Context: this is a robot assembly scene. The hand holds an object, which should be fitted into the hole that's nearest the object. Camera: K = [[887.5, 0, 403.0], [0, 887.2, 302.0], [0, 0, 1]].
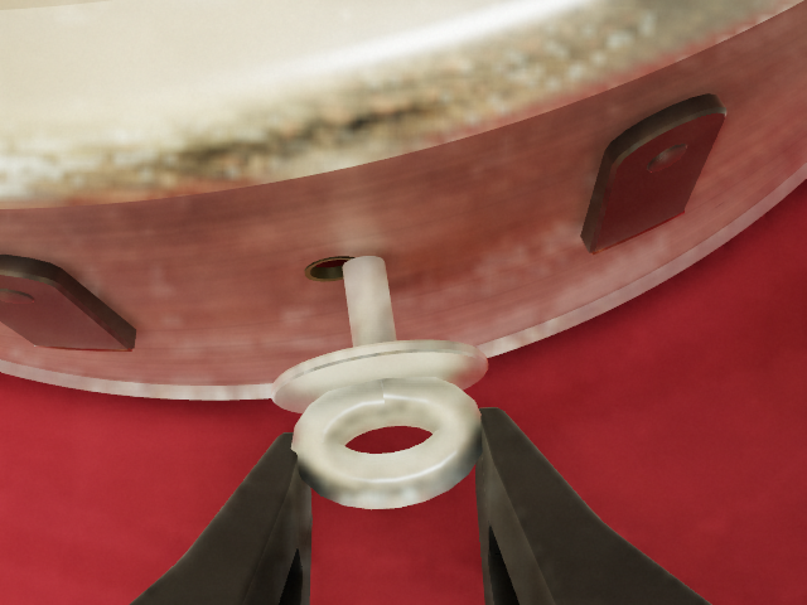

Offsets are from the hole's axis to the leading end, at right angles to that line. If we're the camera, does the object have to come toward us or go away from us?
away from us
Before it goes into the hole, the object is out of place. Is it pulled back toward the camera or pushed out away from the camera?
Pulled back
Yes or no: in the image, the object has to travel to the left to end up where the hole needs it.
Yes
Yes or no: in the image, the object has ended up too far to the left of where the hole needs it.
No
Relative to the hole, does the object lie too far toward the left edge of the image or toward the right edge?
It lies too far toward the right edge.
